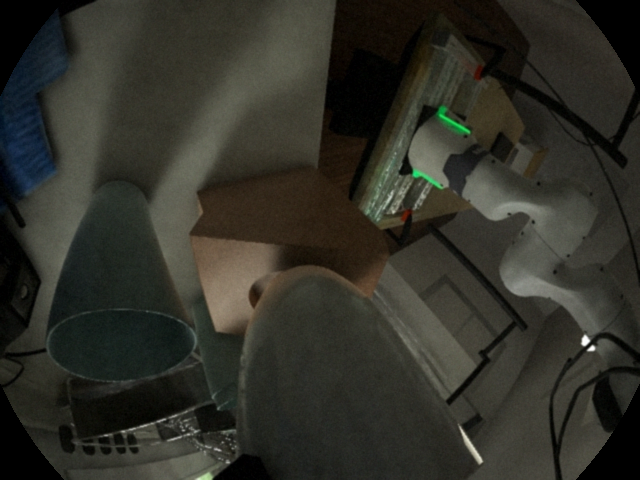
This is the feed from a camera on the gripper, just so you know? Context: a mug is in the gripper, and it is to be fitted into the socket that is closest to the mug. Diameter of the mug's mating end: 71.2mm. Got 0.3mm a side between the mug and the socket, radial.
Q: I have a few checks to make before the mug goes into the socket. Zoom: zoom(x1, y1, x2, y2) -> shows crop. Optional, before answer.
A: zoom(130, 100, 510, 480)
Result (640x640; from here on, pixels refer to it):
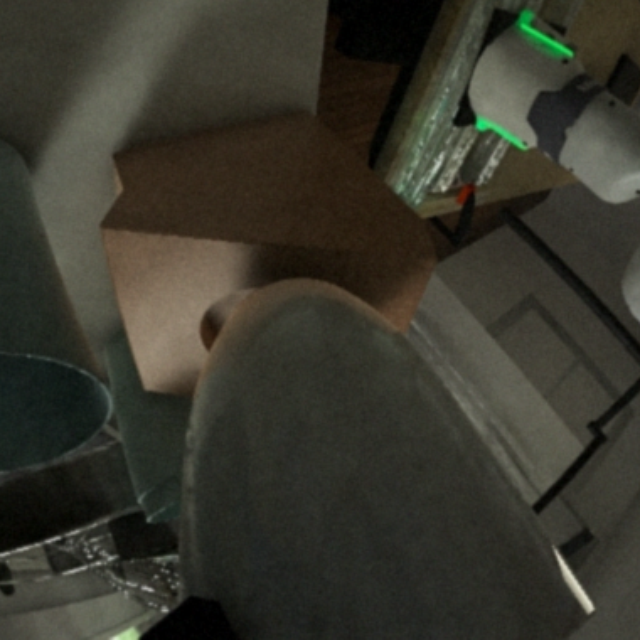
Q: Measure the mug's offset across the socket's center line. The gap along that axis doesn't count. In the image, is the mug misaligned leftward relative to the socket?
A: No
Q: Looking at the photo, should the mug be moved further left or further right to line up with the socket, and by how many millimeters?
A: Further left, 10.9 mm
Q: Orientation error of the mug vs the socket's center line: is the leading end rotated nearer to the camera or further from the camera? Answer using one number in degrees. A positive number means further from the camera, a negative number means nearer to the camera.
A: 12
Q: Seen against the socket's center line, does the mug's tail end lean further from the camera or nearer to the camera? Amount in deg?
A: 12° nearer
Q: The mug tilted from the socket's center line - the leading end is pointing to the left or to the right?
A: left
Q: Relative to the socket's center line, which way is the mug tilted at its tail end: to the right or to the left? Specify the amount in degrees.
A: 9° right
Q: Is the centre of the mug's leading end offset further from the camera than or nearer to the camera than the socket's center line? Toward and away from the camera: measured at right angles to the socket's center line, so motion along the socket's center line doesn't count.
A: nearer
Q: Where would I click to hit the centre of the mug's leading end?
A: [294, 336]
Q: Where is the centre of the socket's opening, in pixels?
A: [271, 339]
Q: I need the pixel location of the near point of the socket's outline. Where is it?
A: [271, 287]
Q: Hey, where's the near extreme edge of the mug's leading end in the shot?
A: [296, 276]
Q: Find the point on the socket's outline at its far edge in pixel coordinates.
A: [271, 379]
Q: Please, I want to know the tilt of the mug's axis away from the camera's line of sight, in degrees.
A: 40
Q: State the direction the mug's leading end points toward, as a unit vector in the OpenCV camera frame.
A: [-0.20, -0.42, 0.89]
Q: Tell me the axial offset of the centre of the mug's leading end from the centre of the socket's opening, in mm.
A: 11.4
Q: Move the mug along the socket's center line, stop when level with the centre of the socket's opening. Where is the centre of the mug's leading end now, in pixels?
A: [295, 317]
